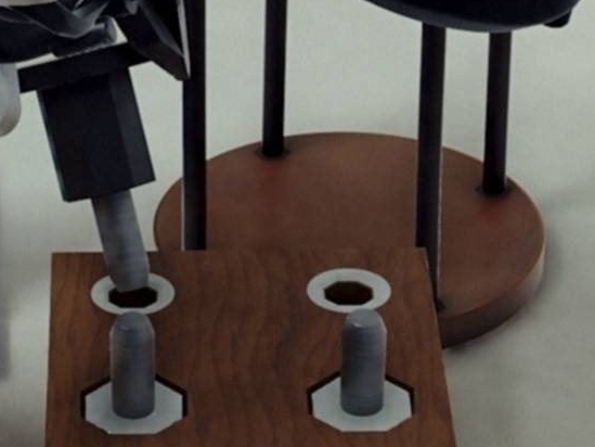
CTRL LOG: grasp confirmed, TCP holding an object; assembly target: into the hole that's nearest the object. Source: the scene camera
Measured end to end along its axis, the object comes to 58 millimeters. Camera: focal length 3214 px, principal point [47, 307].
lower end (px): [133, 288]
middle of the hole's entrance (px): [132, 293]
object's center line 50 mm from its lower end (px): [83, 86]
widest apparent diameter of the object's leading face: 34 px
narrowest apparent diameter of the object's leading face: 3 px
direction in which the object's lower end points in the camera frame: [0.24, 0.97, 0.09]
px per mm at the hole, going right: 4.1
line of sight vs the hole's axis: 58.4°
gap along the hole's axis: 2.4 mm
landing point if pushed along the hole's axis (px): [133, 297]
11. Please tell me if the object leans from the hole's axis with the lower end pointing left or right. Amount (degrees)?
right, 12.9°
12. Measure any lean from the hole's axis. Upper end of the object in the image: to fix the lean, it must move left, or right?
right
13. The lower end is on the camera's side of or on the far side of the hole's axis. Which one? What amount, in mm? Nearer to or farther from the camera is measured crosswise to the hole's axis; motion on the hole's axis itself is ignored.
camera's side, 1.9 mm
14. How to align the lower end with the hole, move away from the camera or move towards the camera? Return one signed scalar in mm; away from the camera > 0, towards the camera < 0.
1.9
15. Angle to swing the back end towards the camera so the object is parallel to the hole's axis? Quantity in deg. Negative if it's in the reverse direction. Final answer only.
26.4
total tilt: 29.2°
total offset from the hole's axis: 1.9 mm
